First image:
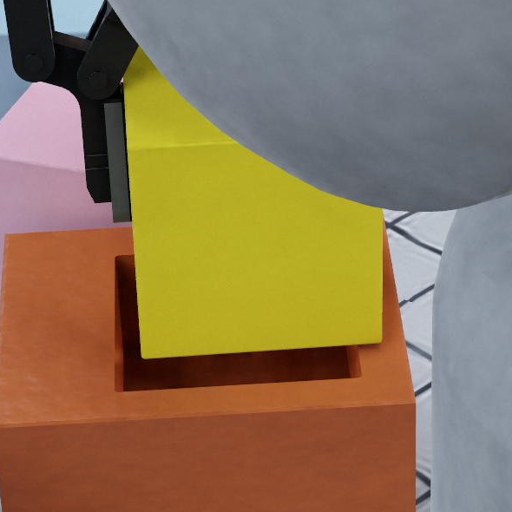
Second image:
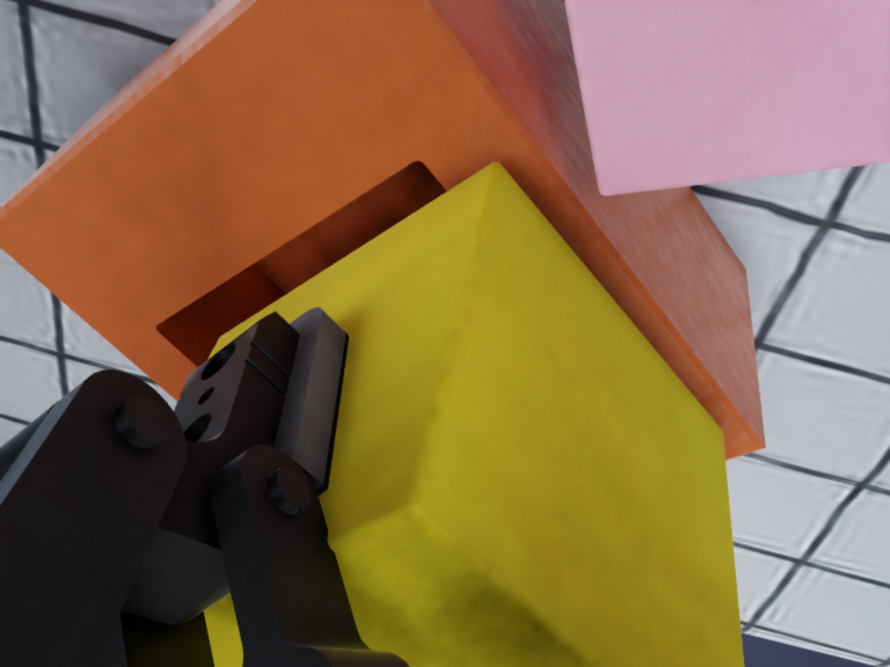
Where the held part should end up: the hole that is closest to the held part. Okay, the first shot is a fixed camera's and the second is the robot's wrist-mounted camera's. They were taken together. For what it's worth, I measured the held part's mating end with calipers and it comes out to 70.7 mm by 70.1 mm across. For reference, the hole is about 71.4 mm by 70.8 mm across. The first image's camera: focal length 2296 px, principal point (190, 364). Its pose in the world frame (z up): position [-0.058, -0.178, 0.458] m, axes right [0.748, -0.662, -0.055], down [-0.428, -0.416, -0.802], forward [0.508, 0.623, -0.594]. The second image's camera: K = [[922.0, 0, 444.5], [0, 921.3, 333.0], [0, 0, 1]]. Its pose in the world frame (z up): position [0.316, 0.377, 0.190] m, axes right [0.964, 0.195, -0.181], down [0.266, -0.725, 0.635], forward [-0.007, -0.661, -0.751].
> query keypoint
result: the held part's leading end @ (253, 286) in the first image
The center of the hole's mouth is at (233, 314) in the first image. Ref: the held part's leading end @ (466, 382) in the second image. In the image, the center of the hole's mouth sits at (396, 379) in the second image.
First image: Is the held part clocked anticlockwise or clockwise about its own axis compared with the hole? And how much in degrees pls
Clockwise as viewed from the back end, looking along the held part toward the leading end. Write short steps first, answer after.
Across its leading end, its midline runs from (138, 293) to (369, 278)
Matched to the hole, that would run from (138, 292) to (369, 279)
So it's rolled about 1° anticlockwise
So: 1° anticlockwise
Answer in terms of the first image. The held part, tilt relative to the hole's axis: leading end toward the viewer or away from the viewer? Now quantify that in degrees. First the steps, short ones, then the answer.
If it were straight, the held part would be seen about 55° from end-on
It's seen about 56° from end-on
Its back end leans 56 - 55 = 1° away from the viewer, so its leading end points toward the viewer
So: 1° toward
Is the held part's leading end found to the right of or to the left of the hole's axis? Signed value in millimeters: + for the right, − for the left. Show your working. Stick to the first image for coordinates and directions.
Leading end at (253, 286), hole at (233, 314)
Gap along the axis ≈ 1.0 mm
Pushed straight in, it lands at (253, 288)
Its miss has a component of 21.7 px to the right
Scale that way ≈ 3.31 px/mm
Offset = 21.7 / 3.31 = 6.6 mm
So: 6.6
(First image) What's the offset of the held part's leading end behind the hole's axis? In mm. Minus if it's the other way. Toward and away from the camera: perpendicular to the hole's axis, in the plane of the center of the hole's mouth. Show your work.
The first image: leading end at (253, 286), hole at (233, 314)
The second image: leading end at (466, 382), hole at (396, 379)
Let g be the gap along the axis, d the offset away from the first image's camera, and s the offset to the right in the first image
s ≈ 6.5 mm
In the first image it looks 8.1 mm out along the axis: 0.82 g + 0.58 d = 8.1
In the second image it looks -3.7 mm out along the axis: 0.71 g - 0.56 d + 0.43 s = -3.7
Solving: g = 0.9 mm, d = 12.7 mm
So: 12.7
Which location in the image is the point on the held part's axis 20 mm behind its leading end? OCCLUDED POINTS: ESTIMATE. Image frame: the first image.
(251, 230)
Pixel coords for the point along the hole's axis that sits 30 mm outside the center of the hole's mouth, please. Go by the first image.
(228, 230)
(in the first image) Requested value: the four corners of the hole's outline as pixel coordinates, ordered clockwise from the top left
(114, 255), (343, 241), (362, 377), (114, 392)
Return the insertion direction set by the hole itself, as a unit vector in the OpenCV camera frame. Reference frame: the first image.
[0.06, 0.80, 0.59]
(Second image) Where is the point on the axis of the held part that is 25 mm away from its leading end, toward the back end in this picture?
(445, 480)
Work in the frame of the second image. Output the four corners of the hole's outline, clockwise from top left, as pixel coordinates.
(153, 327), (419, 158), (648, 433), (381, 533)
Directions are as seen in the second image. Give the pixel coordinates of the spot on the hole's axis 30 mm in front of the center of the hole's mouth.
(358, 496)
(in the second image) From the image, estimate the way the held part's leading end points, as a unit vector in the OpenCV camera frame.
[0.17, -0.64, 0.75]
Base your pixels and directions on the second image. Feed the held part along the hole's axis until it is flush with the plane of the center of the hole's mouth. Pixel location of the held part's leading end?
(467, 378)
